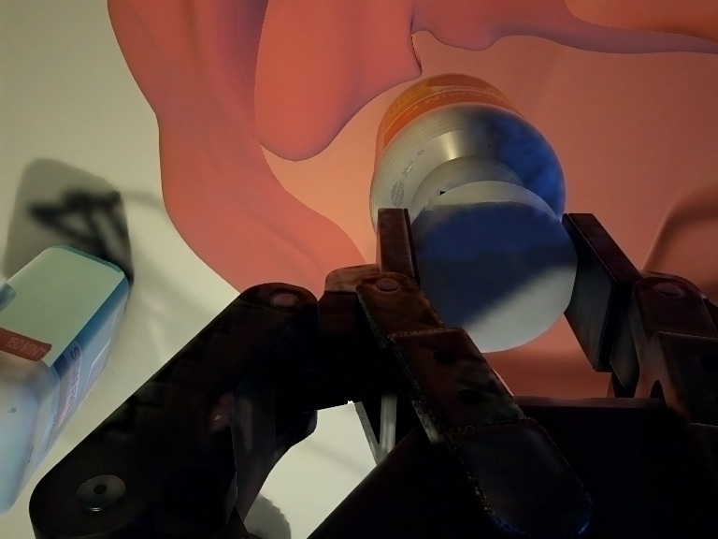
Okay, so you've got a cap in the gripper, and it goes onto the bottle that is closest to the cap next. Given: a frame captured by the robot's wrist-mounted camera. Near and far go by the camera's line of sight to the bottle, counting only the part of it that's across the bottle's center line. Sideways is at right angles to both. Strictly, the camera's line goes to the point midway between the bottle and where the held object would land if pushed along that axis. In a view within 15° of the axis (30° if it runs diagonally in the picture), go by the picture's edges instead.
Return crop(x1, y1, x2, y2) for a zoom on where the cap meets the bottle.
crop(340, 130, 600, 390)
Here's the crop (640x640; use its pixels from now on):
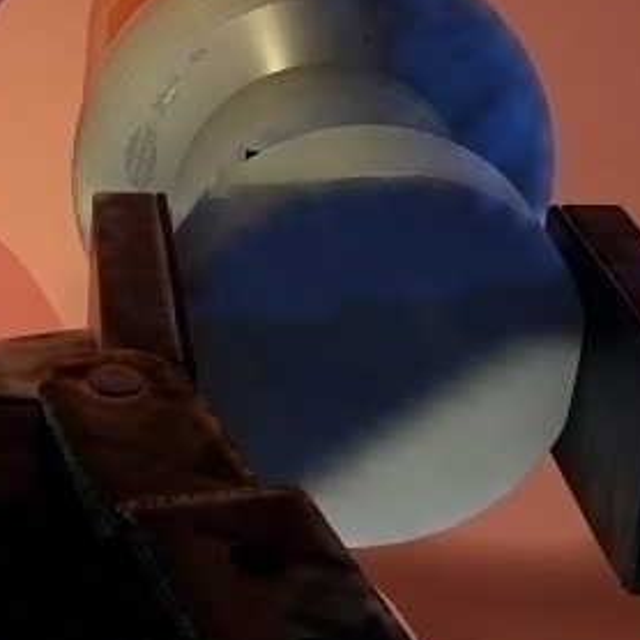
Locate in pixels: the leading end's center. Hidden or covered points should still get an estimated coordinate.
[350, 313]
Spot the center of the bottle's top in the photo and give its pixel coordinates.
[335, 255]
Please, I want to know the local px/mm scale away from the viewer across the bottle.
8.9
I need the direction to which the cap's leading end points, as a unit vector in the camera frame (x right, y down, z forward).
[-0.01, -0.47, 0.88]
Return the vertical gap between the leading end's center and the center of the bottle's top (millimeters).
11.0 mm
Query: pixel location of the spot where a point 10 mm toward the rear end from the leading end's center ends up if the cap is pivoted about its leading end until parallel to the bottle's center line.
[364, 355]
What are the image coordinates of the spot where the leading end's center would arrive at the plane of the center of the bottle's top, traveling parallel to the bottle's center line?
[337, 273]
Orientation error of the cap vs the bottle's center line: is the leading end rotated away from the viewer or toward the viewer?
Toward
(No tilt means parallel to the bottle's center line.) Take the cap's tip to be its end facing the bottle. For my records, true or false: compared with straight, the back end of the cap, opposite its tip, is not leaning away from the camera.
False
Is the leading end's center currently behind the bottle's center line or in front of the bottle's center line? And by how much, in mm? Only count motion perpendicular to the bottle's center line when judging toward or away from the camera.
Behind, 1.9 mm
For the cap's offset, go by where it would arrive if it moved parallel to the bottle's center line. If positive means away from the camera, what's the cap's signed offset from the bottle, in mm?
+1.9 mm
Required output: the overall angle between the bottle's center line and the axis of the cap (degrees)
5.0°
